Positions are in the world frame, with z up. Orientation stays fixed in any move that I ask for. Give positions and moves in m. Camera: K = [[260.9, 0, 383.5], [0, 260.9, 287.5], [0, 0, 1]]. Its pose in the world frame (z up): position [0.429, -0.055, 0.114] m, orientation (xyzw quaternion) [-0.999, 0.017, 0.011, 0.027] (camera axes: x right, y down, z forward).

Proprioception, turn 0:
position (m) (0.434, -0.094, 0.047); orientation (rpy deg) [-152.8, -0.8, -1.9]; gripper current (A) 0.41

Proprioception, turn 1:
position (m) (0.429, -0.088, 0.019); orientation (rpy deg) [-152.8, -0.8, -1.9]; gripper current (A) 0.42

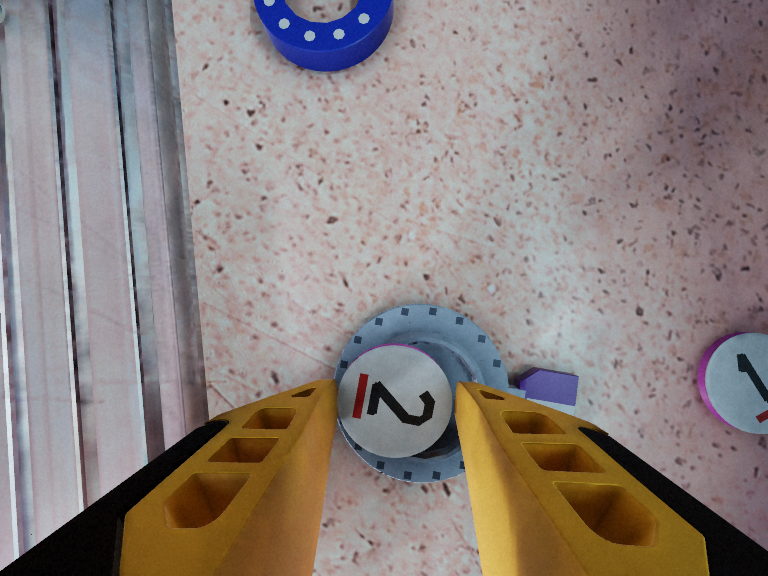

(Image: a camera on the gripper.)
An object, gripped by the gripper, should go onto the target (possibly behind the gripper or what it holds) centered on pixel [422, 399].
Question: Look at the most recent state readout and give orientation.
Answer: [-152.8, -0.8, -1.9]
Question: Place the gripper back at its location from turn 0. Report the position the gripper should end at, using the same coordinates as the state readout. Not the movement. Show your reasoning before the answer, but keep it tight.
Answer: Now at (0.429, -0.088, 0.019)
Move by (0.005, -0.006, 0.028)
x: 0.429 + 0.005 = 0.434
y: -0.088 - 0.006 = -0.094
z: 0.019 + 0.028 = 0.047
So: (0.434, -0.094, 0.047)
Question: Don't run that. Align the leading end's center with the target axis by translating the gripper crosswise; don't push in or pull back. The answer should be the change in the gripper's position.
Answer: (0.011, -0.003, 0.000)
